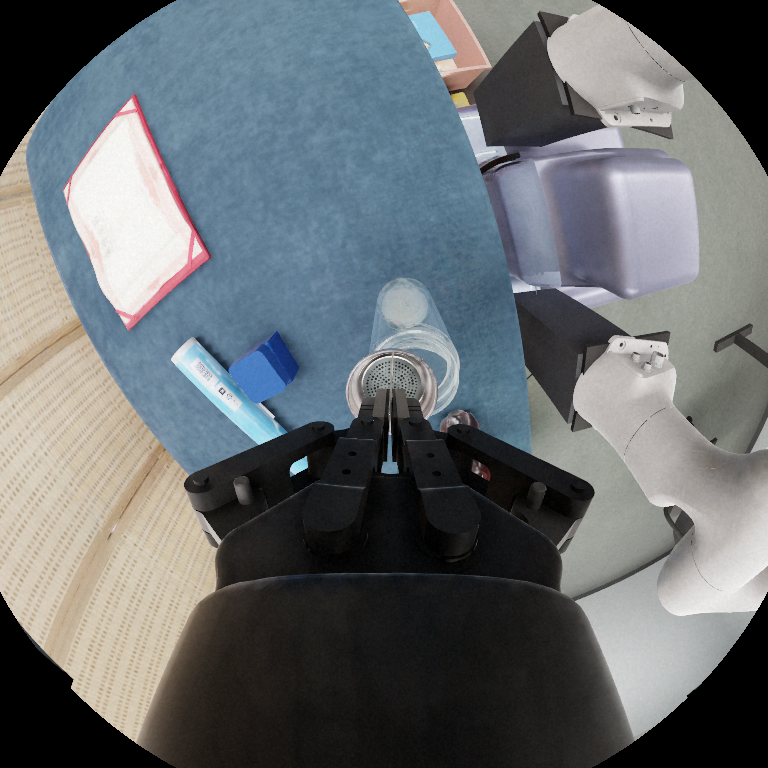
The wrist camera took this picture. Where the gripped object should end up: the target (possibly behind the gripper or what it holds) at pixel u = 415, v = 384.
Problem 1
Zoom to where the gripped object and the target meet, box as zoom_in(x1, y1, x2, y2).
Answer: zoom_in(280, 220, 510, 450)
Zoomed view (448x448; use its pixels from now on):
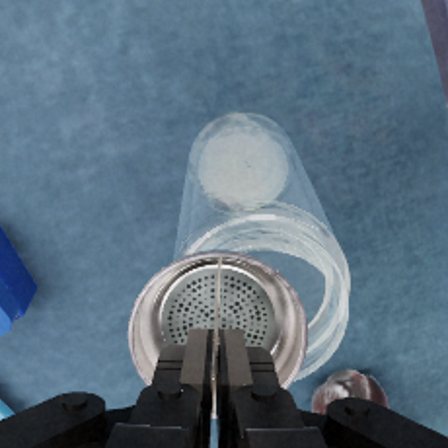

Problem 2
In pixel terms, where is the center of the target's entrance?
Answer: (264, 321)

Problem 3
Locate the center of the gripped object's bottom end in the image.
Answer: (217, 322)

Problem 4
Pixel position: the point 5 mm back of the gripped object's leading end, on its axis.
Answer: (217, 328)

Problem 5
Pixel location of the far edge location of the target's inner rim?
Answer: (267, 381)

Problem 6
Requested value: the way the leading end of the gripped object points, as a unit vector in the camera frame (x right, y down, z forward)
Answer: [0.01, -0.34, 0.94]

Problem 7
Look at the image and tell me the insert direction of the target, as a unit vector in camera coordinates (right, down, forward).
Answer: [0.01, -0.53, 0.85]

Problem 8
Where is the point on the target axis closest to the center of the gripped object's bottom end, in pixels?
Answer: (267, 347)

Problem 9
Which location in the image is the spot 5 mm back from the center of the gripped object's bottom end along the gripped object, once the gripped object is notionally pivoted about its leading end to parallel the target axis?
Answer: (217, 331)

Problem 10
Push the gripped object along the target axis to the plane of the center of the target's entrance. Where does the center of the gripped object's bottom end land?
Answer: (217, 297)

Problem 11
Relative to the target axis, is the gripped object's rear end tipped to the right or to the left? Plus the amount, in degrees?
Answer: right, 1°

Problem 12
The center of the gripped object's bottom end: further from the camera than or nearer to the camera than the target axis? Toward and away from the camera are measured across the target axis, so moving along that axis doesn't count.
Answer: nearer

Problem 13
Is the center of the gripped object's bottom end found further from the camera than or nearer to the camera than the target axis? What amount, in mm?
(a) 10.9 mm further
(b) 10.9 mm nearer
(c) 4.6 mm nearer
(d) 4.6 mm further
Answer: b

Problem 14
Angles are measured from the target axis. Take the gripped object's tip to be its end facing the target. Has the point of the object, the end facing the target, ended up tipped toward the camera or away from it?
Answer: Away from it

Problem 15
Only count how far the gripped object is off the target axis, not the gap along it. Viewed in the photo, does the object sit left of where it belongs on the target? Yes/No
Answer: Yes

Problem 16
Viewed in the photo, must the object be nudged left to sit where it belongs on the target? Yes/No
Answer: No
